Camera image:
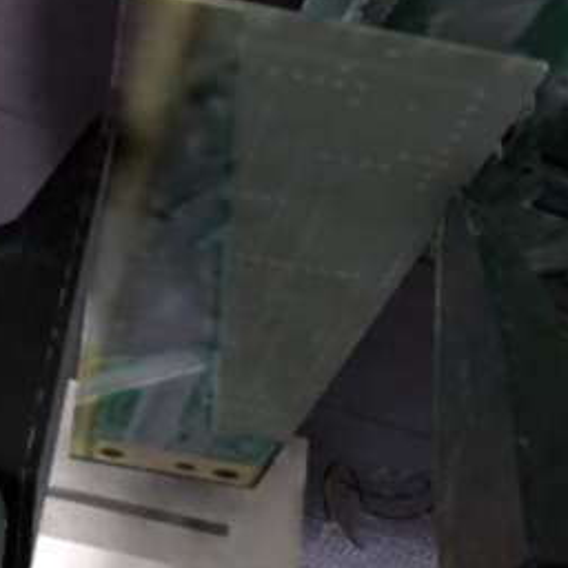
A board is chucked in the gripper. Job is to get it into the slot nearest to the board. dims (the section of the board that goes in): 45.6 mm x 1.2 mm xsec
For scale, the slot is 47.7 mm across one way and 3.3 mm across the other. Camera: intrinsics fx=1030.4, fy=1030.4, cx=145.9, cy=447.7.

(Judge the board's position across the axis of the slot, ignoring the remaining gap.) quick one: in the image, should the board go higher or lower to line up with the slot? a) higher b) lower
b
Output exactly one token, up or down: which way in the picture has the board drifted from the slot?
up
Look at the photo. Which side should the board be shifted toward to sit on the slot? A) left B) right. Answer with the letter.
A
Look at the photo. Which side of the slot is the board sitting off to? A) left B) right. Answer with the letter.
B
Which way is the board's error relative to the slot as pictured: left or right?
Right
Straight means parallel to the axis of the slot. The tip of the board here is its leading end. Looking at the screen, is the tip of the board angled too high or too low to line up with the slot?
Too high
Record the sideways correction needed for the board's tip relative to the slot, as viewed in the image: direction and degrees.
Left, 8.6°
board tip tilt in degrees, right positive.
8.6
